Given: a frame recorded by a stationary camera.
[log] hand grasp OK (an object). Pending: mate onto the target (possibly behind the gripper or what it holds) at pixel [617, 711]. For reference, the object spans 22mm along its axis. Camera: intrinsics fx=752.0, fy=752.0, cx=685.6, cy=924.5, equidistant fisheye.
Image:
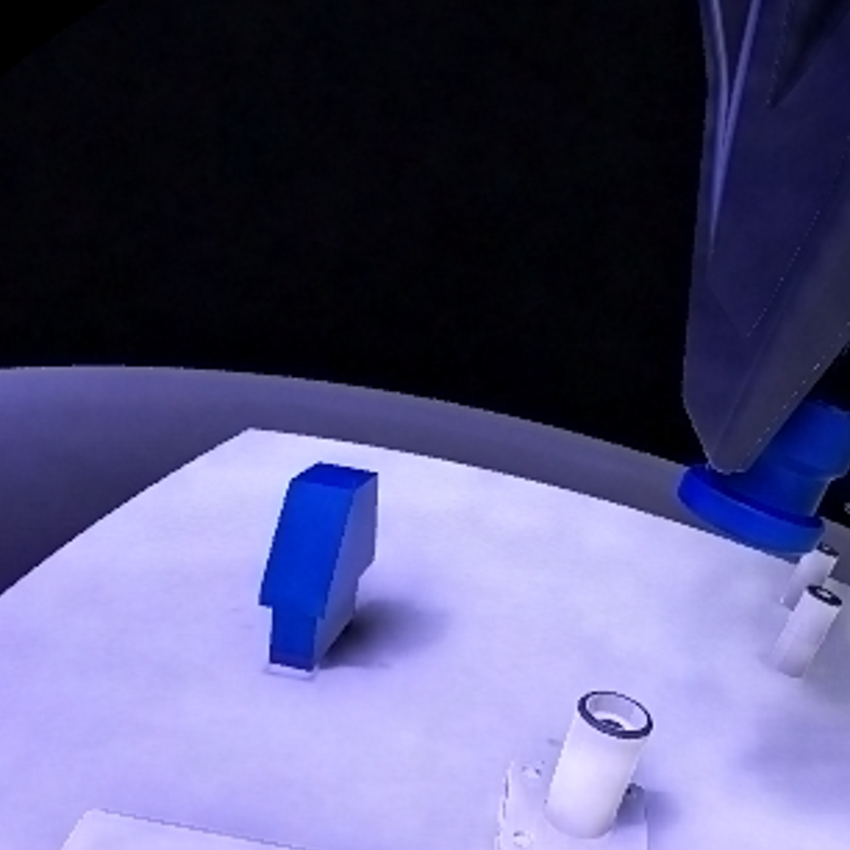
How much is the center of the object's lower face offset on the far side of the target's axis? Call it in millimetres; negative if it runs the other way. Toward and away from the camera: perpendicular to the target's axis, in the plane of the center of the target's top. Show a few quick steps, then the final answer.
Bottom at x=745, y=522, target at x=617, y=711
Gap along the axis ≈ 23.1 mm
Pushed straight on, it lands at x=663, y=705
Its miss has a component of 22.5 px farther from the camera
Scale that way ≈ 4.43 px/mm
Offset = 22.5 / 4.43 = 5.1 mm
Final answer: 5.1
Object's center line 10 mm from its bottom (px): x=786, y=434
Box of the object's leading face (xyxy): [674, 490, 812, 558]
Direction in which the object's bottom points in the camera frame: [-0.36, 0.62, 0.69]
